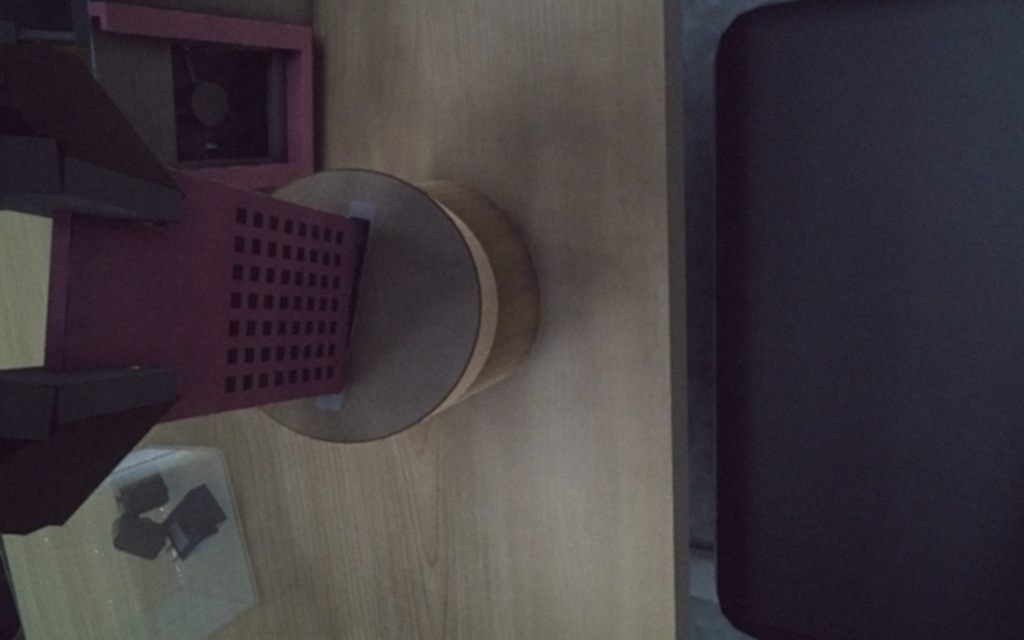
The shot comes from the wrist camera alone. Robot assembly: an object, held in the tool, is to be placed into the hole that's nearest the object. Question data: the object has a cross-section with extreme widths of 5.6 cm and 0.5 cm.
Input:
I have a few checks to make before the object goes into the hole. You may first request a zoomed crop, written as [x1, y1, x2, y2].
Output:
[0, 50, 550, 600]
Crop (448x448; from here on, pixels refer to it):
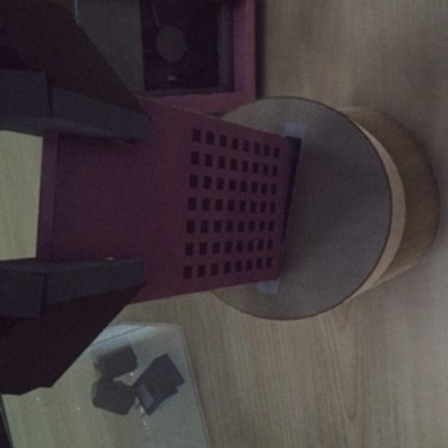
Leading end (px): (280, 208)
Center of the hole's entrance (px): (281, 208)
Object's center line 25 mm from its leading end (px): (246, 206)
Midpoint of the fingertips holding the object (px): (94, 198)
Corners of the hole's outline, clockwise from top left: (285, 135), (302, 138), (277, 281), (260, 277)
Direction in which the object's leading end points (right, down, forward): [0.28, 0.01, 0.96]
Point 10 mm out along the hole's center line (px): (272, 207)
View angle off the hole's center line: 19°
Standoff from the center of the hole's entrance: 0.8 mm
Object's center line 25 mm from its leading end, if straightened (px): (257, 206)
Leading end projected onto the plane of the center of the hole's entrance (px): (281, 208)
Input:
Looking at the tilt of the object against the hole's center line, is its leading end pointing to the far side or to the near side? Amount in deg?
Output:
10° to the near side
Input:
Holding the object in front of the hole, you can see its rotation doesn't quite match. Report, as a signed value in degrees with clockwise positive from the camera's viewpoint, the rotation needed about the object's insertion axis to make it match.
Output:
+6 degrees
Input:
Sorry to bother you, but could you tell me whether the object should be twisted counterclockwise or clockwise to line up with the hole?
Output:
Clockwise
